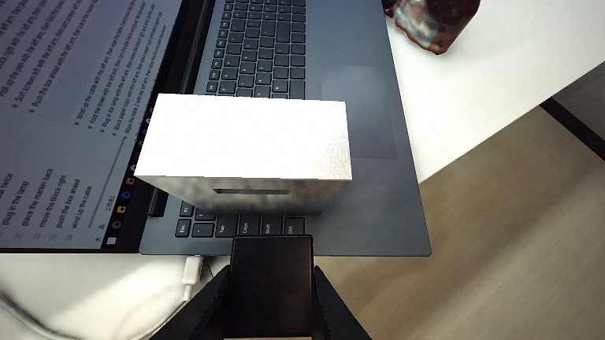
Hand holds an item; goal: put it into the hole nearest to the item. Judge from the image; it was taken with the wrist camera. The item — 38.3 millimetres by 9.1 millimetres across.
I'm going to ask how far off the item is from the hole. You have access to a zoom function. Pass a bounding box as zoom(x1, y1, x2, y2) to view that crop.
zoom(160, 120, 380, 340)
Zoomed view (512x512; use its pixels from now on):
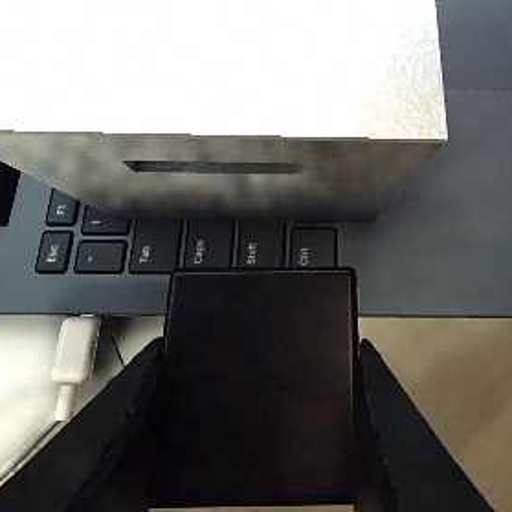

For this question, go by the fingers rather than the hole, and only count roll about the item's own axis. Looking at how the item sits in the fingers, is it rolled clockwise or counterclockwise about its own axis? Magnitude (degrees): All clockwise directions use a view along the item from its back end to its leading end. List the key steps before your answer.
Across its leading end, its midline runs from [175, 269] to [355, 268]
Square in the fingers, that would run from [174, 268] to [355, 268]
So it's rolled about 1° counterclockwise
Answer: Counterclockwise, 1°

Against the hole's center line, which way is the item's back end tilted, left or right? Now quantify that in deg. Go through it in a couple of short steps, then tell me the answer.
Leading end at [265, 268]
30 mm back along its center line: [258, 435]
If it were straight, that would be at [258, 433]
The difference has a component of 0.8 px left
At about 5.38 px/mm, that's 0.8 / 5.38 = 0.1 mm
Its back end leans asin(0.1 / 30) = 0° that way
Answer: 0°

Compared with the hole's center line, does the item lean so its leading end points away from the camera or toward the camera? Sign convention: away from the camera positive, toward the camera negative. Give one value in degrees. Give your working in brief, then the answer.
If it were straight, the item would be seen about 86° from end-on
It's seen about 83° from end-on
Its back end leans 86 - 83 = 3° toward the camera, so its leading end points away from the camera
Answer: +3
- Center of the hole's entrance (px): [216, 167]
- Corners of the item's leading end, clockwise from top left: [169, 266], [357, 265], [354, 271], [180, 271]
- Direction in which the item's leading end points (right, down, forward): [-0.01, -0.91, 0.41]
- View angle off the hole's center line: 75°
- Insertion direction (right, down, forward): [0.00, -0.93, 0.36]
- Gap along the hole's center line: 21.6 mm
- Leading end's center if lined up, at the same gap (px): [208, 268]
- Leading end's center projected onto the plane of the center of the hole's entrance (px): [270, 169]
